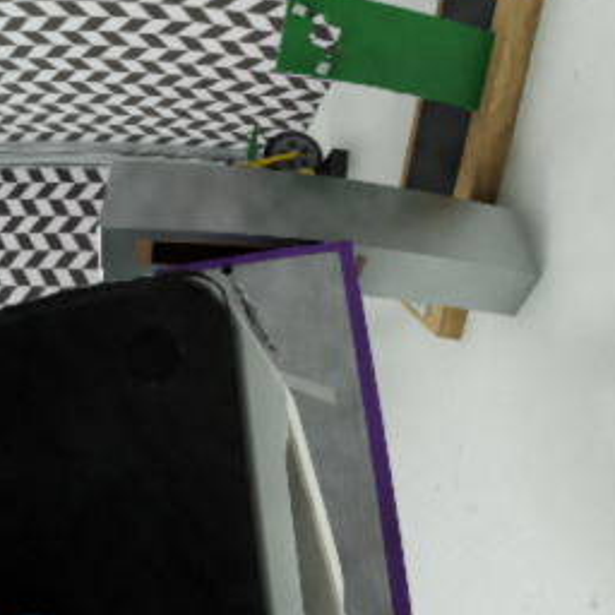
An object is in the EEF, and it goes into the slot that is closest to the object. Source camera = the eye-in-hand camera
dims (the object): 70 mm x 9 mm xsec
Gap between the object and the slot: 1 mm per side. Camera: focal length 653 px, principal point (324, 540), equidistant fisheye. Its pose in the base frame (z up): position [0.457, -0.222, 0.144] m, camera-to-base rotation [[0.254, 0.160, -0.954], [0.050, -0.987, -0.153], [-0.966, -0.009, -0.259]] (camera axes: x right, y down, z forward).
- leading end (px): (252, 261)
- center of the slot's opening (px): (252, 257)
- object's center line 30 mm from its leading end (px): (256, 327)
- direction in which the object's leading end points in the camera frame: [-0.11, -0.95, 0.30]
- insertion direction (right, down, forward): [-0.10, -0.92, 0.39]
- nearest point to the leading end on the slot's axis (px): (252, 265)
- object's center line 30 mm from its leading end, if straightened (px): (255, 322)
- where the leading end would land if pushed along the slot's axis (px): (251, 253)
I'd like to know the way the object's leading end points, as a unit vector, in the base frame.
[-0.47, 0.88, 0.03]
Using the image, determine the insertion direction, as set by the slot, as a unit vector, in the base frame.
[-0.54, 0.84, 0.00]
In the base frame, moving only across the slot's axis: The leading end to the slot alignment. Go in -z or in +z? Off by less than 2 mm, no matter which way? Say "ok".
ok
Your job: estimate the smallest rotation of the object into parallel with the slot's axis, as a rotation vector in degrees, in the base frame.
[-2, -1, 5]
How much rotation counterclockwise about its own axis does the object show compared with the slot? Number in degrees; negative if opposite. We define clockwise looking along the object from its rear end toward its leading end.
+17.7
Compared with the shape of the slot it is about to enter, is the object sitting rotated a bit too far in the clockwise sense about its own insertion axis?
No
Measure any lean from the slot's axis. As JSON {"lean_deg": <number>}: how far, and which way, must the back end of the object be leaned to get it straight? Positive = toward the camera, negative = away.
{"lean_deg": 4.9}
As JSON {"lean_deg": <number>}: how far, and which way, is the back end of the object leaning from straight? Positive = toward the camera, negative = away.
{"lean_deg": -4.9}
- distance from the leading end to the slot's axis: 2.2 mm
